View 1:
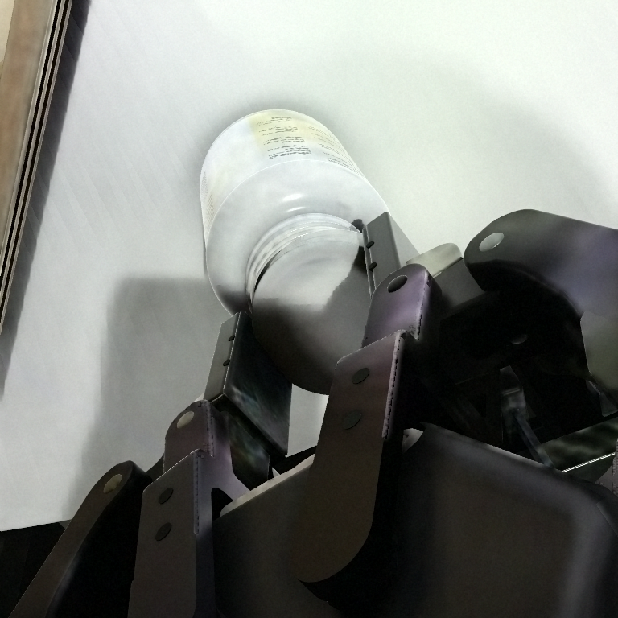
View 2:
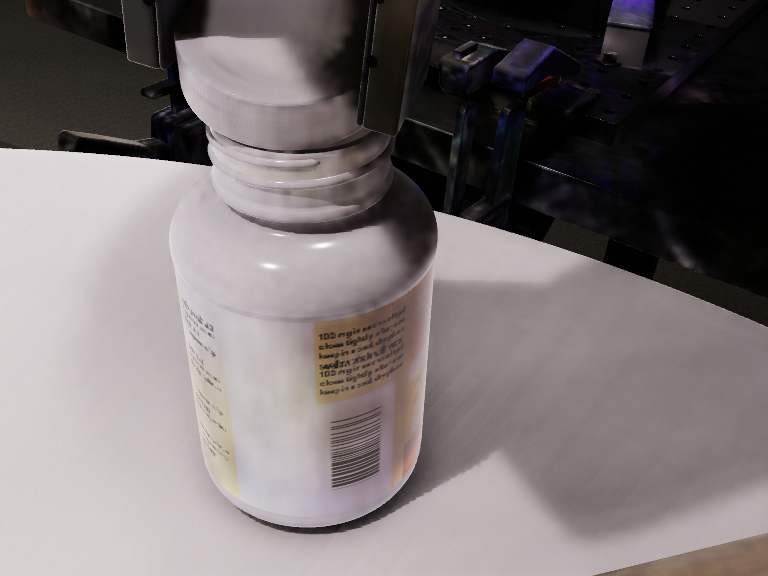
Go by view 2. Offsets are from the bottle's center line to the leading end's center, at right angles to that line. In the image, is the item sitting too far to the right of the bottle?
No

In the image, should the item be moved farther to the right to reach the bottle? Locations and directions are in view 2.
Yes

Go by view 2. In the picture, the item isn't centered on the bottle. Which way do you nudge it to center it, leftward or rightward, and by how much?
Rightward, 2.3 mm

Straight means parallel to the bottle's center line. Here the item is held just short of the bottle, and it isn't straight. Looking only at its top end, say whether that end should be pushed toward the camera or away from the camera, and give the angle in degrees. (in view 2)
Away from the camera, 20°

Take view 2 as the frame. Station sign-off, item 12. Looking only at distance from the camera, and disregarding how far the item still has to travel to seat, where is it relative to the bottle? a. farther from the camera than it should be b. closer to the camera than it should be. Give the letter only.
a

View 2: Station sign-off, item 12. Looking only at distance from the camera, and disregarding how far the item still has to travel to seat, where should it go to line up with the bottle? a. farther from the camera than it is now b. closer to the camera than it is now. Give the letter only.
b

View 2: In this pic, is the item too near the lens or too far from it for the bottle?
Too far
